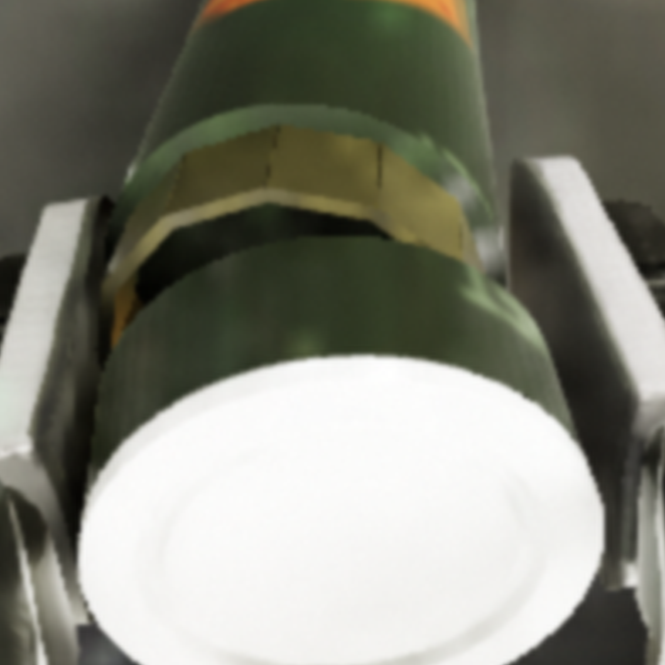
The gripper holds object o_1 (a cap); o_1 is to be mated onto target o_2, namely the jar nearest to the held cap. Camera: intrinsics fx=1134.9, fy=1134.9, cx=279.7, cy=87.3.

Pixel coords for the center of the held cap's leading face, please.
[327, 417]
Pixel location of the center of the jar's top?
[290, 361]
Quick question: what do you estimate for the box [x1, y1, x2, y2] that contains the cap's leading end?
[97, 235, 554, 565]
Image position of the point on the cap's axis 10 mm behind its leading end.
[337, 513]
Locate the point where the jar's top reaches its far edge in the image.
[273, 506]
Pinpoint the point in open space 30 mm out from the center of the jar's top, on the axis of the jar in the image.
[243, 662]
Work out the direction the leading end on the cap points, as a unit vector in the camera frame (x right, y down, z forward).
[-0.04, -0.51, 0.86]
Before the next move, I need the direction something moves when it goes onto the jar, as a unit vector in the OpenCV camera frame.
[0.11, -0.45, 0.89]
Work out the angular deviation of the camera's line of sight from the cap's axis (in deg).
47
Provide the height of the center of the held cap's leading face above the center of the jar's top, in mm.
4
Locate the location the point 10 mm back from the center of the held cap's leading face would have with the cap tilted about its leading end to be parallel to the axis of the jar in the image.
[317, 507]
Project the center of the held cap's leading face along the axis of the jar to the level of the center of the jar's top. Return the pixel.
[330, 383]
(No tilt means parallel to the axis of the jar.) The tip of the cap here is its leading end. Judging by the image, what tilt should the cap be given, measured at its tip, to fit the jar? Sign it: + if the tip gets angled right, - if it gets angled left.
9°
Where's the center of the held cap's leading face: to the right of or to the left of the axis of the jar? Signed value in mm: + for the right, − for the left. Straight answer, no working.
4
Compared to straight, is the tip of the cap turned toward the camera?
Yes
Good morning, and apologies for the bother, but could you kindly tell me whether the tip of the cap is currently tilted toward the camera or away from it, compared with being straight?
Toward
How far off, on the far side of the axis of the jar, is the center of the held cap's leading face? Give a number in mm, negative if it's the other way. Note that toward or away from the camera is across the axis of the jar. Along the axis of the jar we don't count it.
2
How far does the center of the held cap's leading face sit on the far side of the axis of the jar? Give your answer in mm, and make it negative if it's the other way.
2
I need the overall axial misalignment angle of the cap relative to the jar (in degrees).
10
